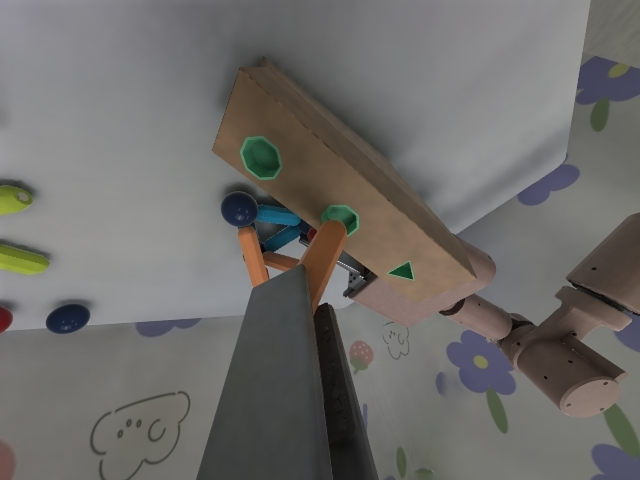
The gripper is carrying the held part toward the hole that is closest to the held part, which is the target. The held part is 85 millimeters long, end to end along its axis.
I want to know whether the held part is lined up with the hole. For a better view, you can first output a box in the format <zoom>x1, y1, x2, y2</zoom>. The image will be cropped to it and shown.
<zoom>280, 170, 400, 290</zoom>
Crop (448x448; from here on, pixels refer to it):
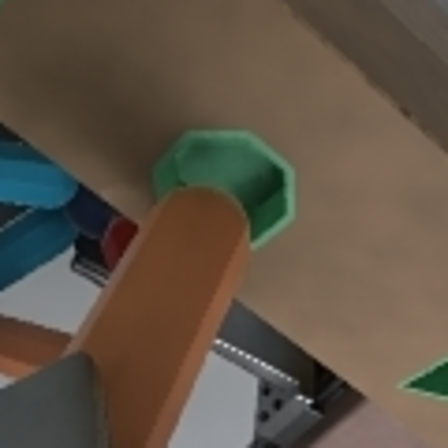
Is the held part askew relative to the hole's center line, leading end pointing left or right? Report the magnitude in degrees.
right, 7.6°
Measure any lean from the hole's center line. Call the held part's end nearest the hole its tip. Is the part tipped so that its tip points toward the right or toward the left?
Its tip points toward the right.
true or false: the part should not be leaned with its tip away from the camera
false
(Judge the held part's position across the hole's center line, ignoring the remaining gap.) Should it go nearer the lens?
Yes
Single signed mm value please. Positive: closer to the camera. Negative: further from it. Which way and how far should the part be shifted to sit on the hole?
2.2
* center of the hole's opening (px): [223, 192]
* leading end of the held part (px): [212, 210]
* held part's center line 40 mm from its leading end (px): [123, 381]
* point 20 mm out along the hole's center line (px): [203, 264]
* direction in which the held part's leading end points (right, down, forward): [0.36, -0.64, 0.68]
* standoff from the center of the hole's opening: 2.7 mm
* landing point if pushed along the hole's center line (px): [214, 201]
